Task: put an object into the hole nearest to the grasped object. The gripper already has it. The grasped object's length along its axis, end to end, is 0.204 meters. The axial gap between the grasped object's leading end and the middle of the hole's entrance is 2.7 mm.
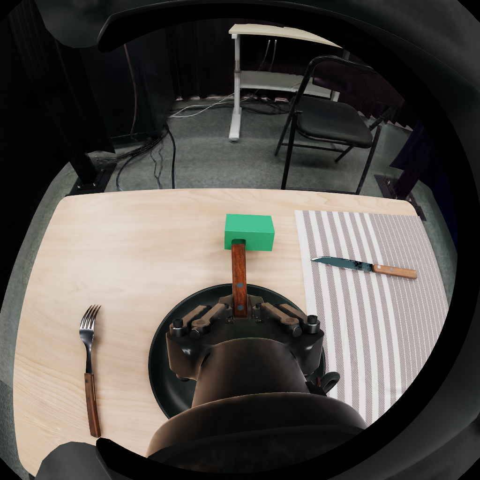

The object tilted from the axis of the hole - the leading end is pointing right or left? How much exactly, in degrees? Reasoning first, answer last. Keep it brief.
Leading end at [238, 246]
50 mm back along its center line: [239, 279]
If it were straight, that would be at [237, 275]
The difference has a component of 1.4 px right
At about 0.94 px/mm, that's 1.4 / 0.94 = 1.5 mm
Its back end leans asin(1.5 / 50) = 2° that way, so its leading end points left
So: Left, 2 degrees
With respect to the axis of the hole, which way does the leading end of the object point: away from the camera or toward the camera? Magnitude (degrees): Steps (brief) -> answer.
Leading end at [238, 246]
50 mm back along its center line: [239, 279]
If it were straight, that would be at [237, 275]
The difference has a component of 4.6 px away from the camera
At about 0.65 px/mm, that's 4.6 / 0.65 = 7.1 mm
Its back end leans asin(7.1 / 50) = 8° that way, so its leading end points toward the camera
So: Toward, 8 degrees
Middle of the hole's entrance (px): [238, 242]
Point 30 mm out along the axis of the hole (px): [238, 258]
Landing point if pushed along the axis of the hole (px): [238, 245]
